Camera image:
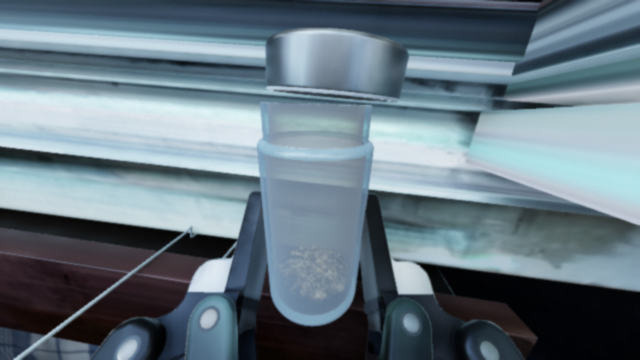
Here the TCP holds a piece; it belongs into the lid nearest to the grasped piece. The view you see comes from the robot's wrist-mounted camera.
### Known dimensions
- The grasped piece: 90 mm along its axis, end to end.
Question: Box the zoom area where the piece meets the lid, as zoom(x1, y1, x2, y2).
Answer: zoom(140, 80, 410, 350)
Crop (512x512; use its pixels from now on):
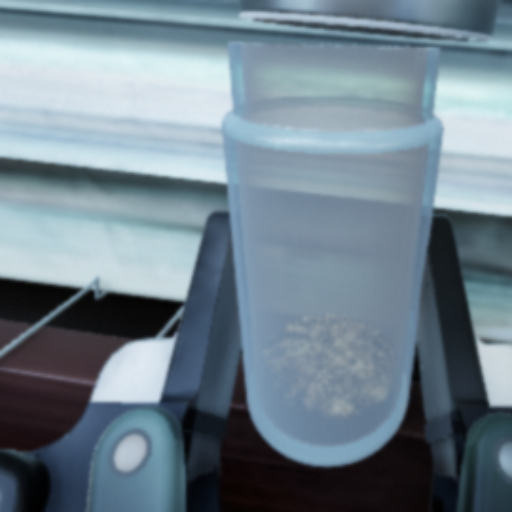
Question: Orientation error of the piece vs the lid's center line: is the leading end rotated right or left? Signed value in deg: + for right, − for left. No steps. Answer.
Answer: -3.5
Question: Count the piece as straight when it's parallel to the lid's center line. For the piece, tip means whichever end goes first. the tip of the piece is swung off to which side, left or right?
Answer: left
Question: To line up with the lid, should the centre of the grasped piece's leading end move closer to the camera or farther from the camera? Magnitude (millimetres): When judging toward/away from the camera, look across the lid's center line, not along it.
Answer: Unclear from this view: probably between 25.0 mm closer and 4.0 mm farther. I'd look again from closer, or from another side.
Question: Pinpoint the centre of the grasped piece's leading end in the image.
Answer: [334, 44]
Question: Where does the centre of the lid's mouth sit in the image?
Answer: [364, 30]
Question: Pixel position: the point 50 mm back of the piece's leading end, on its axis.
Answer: [331, 273]
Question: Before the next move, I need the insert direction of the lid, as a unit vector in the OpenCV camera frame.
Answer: [0.08, -0.93, -0.37]
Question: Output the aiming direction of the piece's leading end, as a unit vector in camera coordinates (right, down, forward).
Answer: [0.02, -0.93, -0.36]
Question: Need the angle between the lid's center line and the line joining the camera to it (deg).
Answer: 88.2 deg
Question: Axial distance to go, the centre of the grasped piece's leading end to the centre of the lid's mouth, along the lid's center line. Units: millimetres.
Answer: 2.9 mm
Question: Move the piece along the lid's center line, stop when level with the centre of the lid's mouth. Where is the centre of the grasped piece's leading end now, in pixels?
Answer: [336, 27]
